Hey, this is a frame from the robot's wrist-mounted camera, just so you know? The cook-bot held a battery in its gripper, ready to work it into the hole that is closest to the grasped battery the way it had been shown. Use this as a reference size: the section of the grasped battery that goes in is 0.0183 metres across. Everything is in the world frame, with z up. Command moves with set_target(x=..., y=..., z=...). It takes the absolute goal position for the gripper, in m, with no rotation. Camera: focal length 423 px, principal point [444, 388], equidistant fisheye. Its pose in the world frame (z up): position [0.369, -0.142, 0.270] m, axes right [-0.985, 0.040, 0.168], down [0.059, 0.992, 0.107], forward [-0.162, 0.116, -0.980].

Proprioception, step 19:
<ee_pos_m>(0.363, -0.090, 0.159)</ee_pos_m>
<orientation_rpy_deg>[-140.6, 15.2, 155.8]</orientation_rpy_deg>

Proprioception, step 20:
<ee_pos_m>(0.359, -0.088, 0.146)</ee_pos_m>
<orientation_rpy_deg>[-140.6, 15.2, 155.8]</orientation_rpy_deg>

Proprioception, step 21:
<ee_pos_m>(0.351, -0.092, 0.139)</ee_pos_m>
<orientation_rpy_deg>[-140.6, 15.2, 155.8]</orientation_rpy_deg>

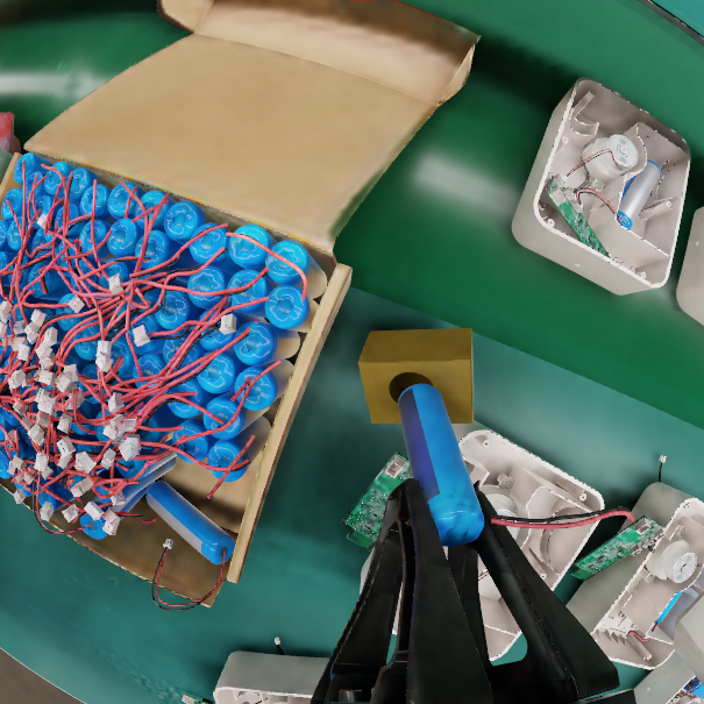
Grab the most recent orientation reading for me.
[-140.6, 15.2, 155.8]
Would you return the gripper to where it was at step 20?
set_target(x=0.359, y=-0.088, z=0.146)
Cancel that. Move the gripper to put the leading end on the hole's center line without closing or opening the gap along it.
set_target(x=0.354, y=-0.095, z=0.140)
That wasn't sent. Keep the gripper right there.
set_target(x=0.351, y=-0.092, z=0.139)
